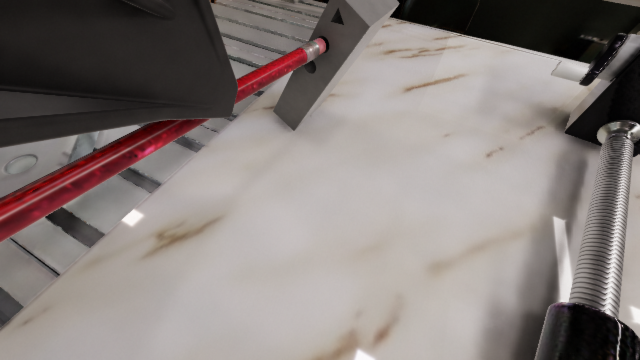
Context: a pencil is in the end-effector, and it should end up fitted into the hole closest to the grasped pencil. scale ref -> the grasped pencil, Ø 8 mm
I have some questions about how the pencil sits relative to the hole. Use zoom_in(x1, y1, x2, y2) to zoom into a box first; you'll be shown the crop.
zoom_in(260, 0, 360, 100)
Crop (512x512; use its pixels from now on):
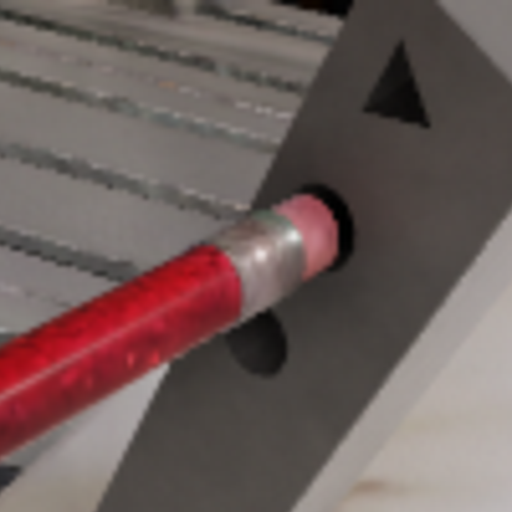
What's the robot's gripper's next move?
Swing the pencil's rear end 3° down in the image and 2° farther from the camera, pivoting on its leading end. Then guide it straight in.
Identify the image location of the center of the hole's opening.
(319, 228)
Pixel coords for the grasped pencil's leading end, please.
(313, 231)
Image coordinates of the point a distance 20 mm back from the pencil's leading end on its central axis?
(205, 290)
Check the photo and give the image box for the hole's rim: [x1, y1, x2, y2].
[283, 182, 355, 273]
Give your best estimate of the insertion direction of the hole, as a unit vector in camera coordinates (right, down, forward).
[0.51, -0.66, 0.54]
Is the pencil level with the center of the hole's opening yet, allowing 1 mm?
Yes
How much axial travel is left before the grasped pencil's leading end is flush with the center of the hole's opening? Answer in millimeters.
0.9 mm
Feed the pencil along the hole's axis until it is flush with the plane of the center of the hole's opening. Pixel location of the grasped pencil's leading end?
(317, 228)
